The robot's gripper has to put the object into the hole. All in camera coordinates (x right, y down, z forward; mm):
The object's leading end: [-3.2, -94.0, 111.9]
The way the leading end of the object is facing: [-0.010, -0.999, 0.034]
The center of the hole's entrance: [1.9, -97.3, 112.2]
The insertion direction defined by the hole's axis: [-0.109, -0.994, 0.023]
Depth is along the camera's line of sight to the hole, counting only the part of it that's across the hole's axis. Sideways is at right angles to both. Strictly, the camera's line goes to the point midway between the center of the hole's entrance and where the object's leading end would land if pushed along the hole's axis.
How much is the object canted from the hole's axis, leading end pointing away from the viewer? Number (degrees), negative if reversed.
1
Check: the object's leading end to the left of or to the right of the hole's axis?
Left
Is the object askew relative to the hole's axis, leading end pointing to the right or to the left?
Right
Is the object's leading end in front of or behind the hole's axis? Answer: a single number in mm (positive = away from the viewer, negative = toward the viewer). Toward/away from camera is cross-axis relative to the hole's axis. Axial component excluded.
-0.7
